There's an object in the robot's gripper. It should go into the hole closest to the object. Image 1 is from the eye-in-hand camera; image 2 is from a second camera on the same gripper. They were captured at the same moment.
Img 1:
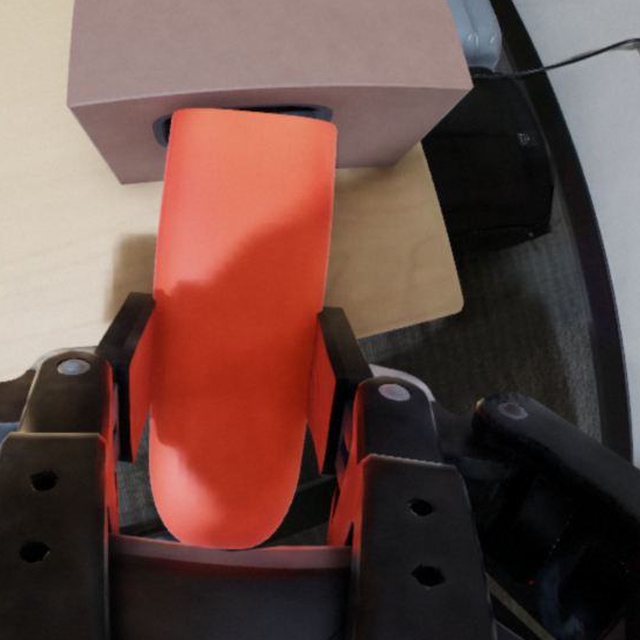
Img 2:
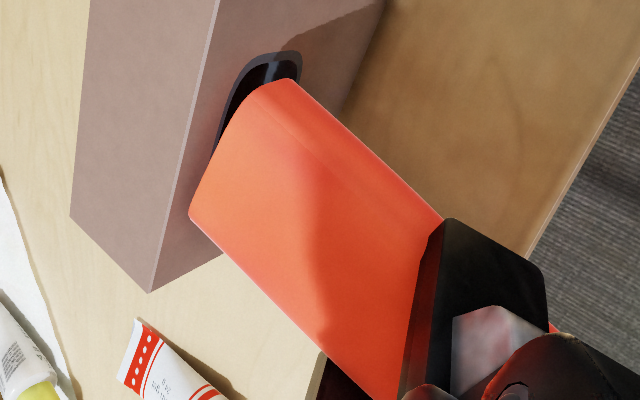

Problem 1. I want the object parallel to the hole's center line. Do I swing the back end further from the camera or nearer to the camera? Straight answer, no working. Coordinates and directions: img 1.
nearer
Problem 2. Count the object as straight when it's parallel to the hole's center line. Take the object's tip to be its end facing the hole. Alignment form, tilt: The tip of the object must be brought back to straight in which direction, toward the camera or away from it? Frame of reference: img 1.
The tip must be brought back 4° away from the camera.
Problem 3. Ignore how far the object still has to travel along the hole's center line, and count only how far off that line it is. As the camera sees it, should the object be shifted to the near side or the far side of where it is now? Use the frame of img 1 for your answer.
the far side
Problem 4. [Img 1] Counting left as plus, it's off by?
-3.0 mm
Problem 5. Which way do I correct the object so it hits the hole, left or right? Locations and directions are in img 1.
left
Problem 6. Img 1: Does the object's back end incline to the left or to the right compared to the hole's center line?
left
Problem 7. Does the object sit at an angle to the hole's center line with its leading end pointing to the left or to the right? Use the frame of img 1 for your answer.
right
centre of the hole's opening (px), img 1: (242, 127)
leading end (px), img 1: (253, 125)
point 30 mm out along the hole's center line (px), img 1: (253, 235)
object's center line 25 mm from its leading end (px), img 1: (245, 222)
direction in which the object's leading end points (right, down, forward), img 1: [0.09, -1.00, 0.05]
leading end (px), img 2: (237, 151)
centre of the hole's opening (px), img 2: (249, 142)
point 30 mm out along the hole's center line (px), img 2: (343, 214)
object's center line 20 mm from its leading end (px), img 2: (300, 211)
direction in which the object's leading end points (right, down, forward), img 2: [-0.72, -0.67, 0.17]
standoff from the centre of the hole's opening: 3.5 mm
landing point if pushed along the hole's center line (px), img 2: (226, 142)
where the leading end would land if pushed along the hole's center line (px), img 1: (252, 112)
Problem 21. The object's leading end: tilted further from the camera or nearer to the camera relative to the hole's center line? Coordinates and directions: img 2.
nearer
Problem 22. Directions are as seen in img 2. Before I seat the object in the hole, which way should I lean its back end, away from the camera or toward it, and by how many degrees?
Toward the camera, by 10 degrees.
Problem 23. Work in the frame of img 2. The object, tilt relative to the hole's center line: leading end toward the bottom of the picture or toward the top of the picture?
up
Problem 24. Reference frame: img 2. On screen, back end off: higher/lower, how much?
Lower, 5°
